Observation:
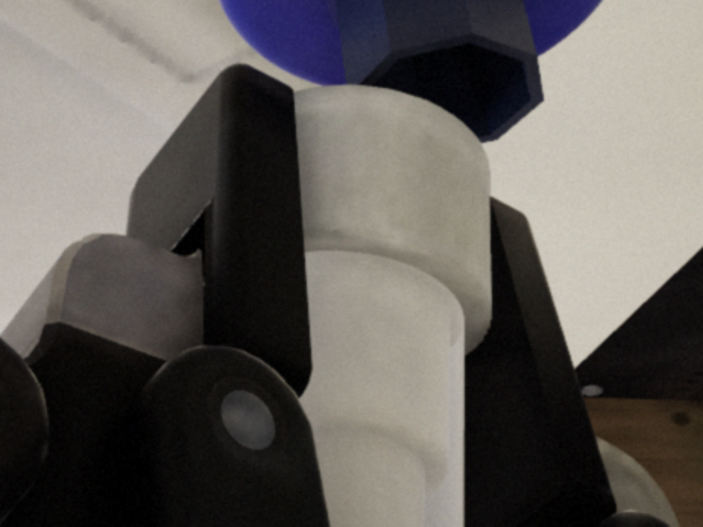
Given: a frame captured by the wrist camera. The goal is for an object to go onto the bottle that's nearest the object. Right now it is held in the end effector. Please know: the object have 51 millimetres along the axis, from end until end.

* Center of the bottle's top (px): (447, 99)
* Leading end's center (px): (356, 173)
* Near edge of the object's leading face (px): (339, 83)
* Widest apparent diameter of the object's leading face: 266 px
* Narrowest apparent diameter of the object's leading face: 163 px
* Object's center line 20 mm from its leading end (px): (343, 343)
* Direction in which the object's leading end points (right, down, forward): [0.09, -0.74, 0.67]
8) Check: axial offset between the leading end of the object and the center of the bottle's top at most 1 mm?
No
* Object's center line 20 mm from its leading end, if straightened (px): (378, 353)
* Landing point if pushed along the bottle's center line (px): (347, 106)
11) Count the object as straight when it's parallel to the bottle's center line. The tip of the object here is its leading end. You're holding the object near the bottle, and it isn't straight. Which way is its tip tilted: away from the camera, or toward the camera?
away
